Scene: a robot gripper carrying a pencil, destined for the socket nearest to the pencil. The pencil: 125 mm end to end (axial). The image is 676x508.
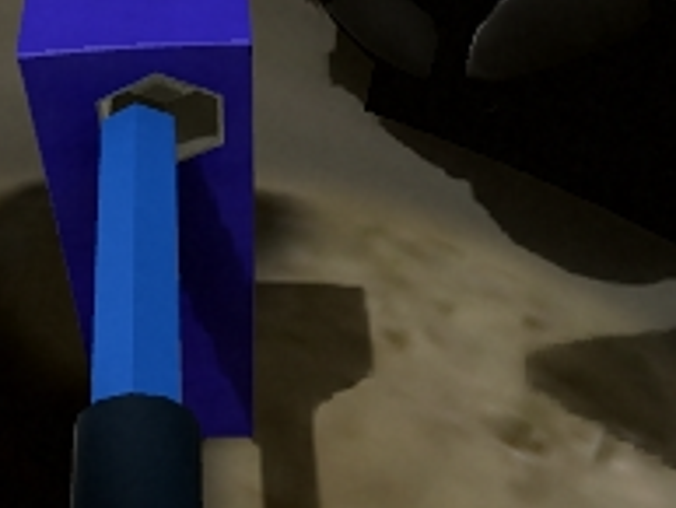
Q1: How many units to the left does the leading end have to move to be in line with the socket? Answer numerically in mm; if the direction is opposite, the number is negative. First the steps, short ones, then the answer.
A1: Leading end at (139, 132), socket at (161, 121)
Gap along the axis ≈ 1.4 mm
Pushed straight in, it lands at (139, 125)
Its miss has a component of 21.7 px to the left
Scale that way ≈ 8.7 px/mm
Offset = 21.7 / 8.7 = 2.5 mm
Final answer: -2.5

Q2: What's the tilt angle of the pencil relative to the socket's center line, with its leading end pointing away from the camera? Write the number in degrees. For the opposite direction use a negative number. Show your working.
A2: If it were straight, the pencil would be seen about 40° from end-on
It's seen about 39° from end-on
Its tail end leans 40 - 39 = 1° nearer to the camera, so its leading end points further from the camera
Final answer: 1

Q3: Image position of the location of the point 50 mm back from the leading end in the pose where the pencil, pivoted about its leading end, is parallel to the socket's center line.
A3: (132, 474)
